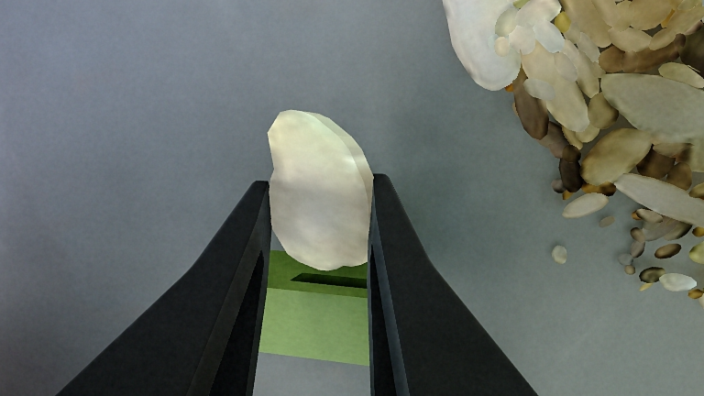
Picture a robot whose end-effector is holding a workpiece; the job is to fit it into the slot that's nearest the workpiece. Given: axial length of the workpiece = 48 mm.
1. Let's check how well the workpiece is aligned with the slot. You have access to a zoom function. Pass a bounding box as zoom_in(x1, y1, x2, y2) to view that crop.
zoom_in(180, 76, 500, 396)
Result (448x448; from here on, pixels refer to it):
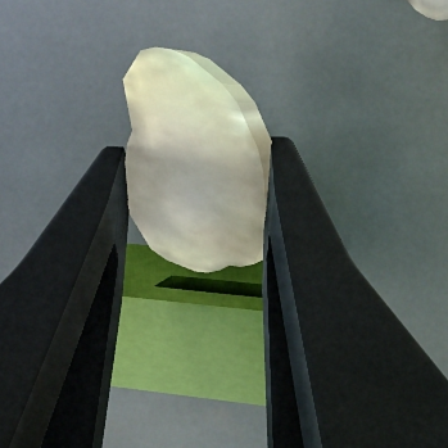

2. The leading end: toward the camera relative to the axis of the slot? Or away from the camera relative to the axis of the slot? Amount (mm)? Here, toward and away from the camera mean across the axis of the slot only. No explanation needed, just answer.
3.0 mm toward

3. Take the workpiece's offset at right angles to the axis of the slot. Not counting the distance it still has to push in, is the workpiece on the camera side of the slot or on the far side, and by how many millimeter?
On the camera side, 3.0 mm.

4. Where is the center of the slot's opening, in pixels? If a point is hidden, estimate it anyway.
(223, 287)

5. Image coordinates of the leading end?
(211, 269)

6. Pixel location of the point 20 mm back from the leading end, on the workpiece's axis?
(199, 191)

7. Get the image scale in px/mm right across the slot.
5.3

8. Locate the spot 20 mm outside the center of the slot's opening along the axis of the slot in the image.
(212, 213)

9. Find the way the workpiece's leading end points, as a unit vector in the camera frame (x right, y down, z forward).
[0.07, 0.72, 0.69]

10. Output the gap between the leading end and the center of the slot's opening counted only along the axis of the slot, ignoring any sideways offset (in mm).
9.0

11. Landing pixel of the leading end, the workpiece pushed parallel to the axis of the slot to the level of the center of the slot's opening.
(216, 300)

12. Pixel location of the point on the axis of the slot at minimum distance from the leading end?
(218, 255)

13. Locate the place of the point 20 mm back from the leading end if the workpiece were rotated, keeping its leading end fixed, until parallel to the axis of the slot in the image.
(198, 189)
